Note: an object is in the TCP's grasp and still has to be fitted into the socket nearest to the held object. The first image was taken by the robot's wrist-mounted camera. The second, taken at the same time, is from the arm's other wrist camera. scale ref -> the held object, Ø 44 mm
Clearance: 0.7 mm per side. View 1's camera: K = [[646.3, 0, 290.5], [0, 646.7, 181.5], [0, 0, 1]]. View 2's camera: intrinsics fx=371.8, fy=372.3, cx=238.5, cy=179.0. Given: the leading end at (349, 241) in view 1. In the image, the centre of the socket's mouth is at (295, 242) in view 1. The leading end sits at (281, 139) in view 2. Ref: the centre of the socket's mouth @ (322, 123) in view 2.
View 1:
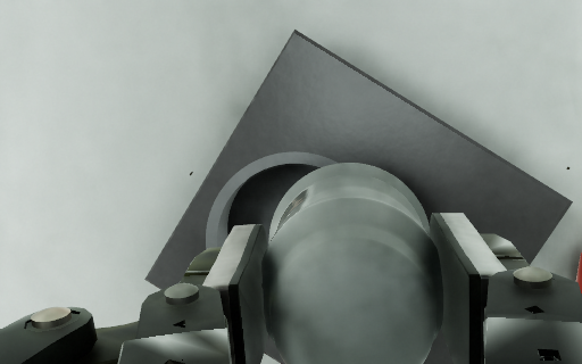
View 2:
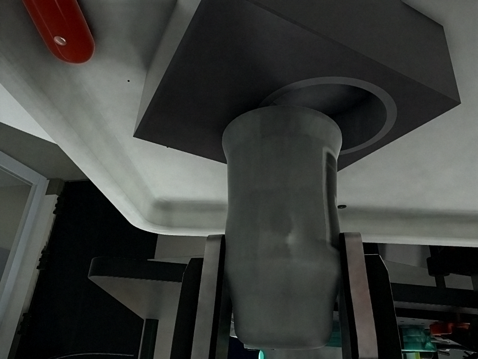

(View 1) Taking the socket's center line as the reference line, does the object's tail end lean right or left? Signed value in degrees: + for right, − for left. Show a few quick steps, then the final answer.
Leading end at (349, 241)
50 mm back along its center line: (351, 291)
If it were straight, that would be at (356, 291)
The difference has a component of 5.2 px left
At about 5.03 px/mm, that's 5.2 / 5.03 = 1.0 mm
Its tail end leans asin(1.0 / 50) = 1° that way, so its leading end points right
=> -1

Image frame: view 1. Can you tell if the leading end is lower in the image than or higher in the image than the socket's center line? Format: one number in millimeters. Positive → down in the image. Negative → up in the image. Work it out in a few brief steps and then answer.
Leading end at (349, 241), socket at (295, 242)
Gap along the axis ≈ 6.3 mm
Pushed straight in, it lands at (348, 237)
Its miss has a component of 5.3 px up in the image
Scale that way ≈ 3.44 px/mm
Offset = 5.3 / 3.44 = 1.5 mm
=> -1.5

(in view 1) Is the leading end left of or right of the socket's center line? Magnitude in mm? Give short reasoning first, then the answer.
Leading end at (349, 241), socket at (295, 242)
Gap along the axis ≈ 6.3 mm
Pushed straight in, it lands at (348, 237)
Its miss has a component of 53.5 px right
Scale that way ≈ 3.49 px/mm
Offset = 53.5 / 3.49 = 15.3 mm
=> 15.3 mm right

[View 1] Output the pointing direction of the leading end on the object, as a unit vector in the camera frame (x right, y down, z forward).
[0.08, -0.11, 0.99]

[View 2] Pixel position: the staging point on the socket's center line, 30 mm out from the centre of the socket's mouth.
(325, 197)

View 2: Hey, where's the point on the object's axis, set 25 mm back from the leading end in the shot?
(281, 201)

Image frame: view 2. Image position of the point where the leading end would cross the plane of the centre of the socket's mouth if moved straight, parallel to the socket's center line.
(281, 125)
